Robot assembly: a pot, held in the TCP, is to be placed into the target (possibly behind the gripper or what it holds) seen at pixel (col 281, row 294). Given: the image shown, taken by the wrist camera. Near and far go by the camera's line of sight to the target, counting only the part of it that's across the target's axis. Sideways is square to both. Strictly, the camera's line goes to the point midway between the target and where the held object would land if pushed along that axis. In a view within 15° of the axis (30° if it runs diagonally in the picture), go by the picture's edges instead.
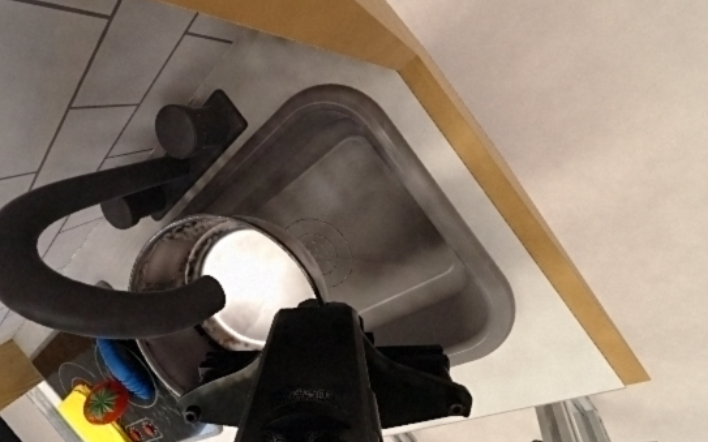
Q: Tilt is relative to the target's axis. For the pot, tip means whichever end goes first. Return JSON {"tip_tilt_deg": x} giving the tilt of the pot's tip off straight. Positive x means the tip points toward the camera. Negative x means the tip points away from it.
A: {"tip_tilt_deg": -12}

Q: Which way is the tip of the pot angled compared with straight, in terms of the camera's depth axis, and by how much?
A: Away from the camera, 12°

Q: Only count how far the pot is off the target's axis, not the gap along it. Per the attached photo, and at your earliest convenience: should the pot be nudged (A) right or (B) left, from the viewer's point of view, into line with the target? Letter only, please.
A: A
